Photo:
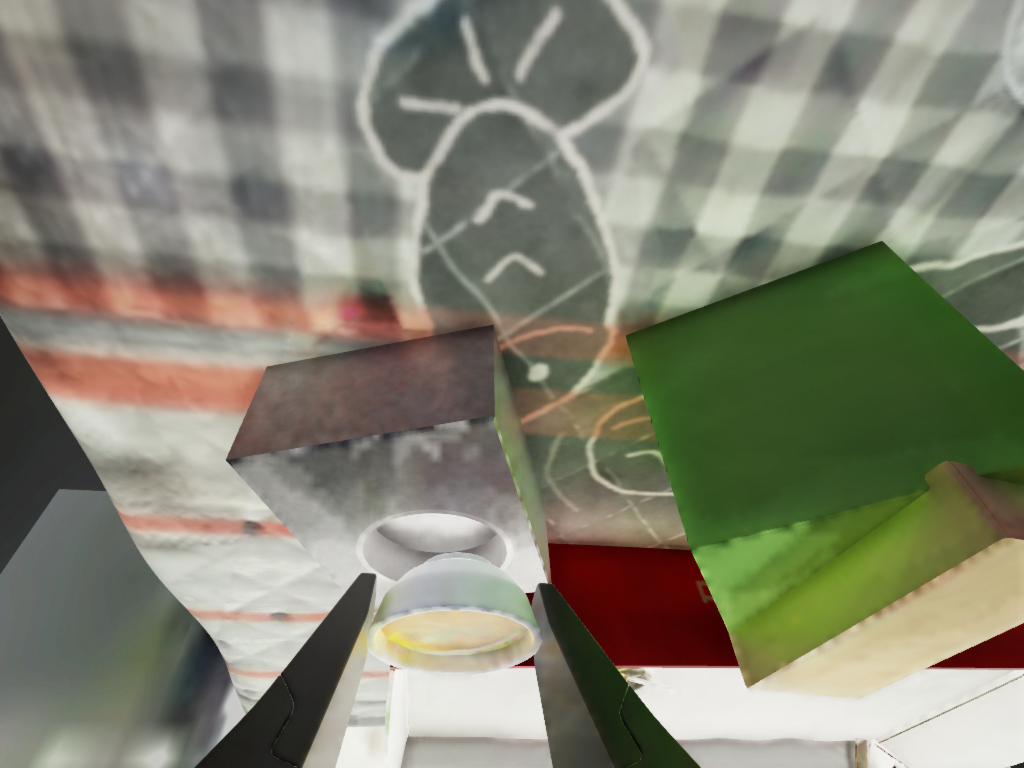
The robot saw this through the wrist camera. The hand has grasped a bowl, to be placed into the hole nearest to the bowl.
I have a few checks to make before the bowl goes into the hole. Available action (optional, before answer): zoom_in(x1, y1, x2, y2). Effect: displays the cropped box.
zoom_in(260, 370, 620, 730)
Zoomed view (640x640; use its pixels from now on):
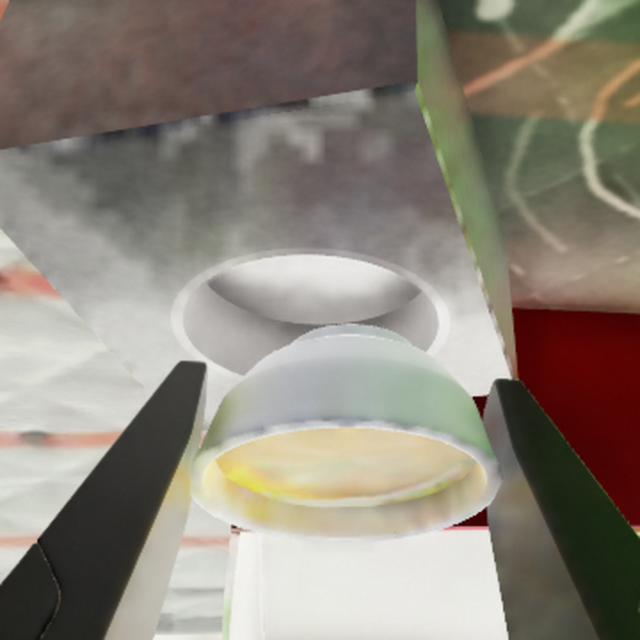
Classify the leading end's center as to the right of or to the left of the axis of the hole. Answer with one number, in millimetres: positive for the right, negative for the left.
6.1
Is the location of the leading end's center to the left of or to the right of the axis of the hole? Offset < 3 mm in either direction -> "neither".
Right
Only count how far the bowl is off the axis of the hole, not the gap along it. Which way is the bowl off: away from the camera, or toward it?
toward
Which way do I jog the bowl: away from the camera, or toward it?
away
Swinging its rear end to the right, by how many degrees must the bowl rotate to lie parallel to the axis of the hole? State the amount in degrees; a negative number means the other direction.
0.1
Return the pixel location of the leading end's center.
[351, 355]
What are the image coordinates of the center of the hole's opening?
[312, 326]
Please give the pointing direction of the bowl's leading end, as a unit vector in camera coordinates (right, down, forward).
[-0.03, -0.70, 0.72]
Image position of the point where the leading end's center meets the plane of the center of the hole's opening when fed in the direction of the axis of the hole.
[353, 320]
